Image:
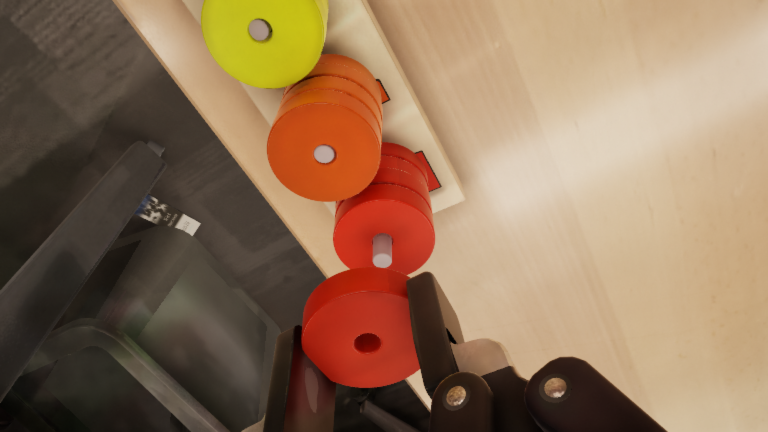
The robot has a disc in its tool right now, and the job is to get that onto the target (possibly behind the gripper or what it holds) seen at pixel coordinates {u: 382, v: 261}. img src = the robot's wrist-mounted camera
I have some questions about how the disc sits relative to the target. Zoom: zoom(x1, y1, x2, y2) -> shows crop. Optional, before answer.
zoom(240, 150, 500, 410)
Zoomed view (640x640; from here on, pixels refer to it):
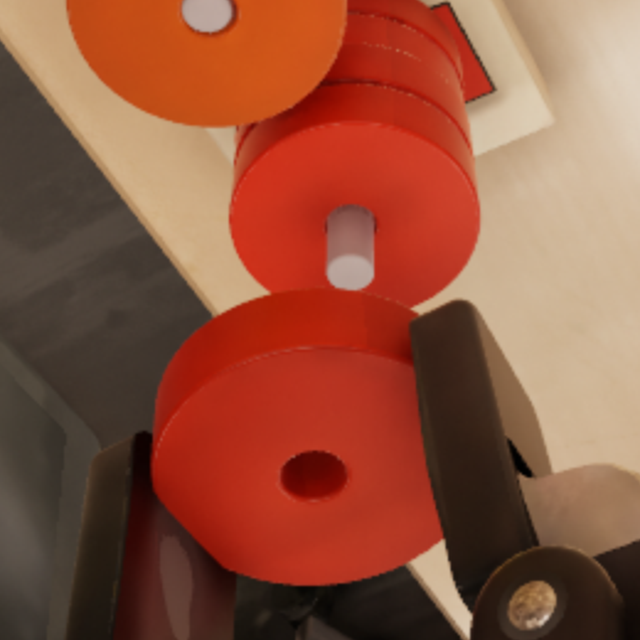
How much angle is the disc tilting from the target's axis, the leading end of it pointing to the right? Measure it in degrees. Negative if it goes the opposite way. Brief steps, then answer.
Leading end at [315, 410]
10 mm back along its center line: [319, 473]
If it were straight, that would be at [313, 476]
The difference has a component of 5.6 px to the right
At about 9.04 px/mm, that's 5.6 / 9.04 = 0.6 mm
Its back end leans asin(0.6 / 10) = 3° that way, so its leading end points to the left
So: -3
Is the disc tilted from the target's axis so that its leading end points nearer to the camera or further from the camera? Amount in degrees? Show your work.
If it were straight, the disc would be seen about 46° from end-on
It's seen about 43° from end-on
Its back end leans 46 - 43 = 3° nearer to the camera, so its leading end points further from the camera
So: Further, 3°
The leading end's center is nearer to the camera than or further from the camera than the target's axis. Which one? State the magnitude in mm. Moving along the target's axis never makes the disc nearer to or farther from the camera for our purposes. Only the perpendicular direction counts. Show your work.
Leading end at [315, 410], target at [349, 274]
Gap along the axis ≈ 35.0 mm
Pushed straight on, it lands at [320, 225]
Its miss has a component of 48.5 px nearer to the camera
Scale that way ≈ 5.6 px/mm
Offset = 48.5 / 5.6 = 8.7 mm
So: Nearer, 8.7 mm
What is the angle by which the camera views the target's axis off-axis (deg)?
40°
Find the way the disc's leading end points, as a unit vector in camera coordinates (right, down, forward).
[-0.06, -0.54, 0.84]
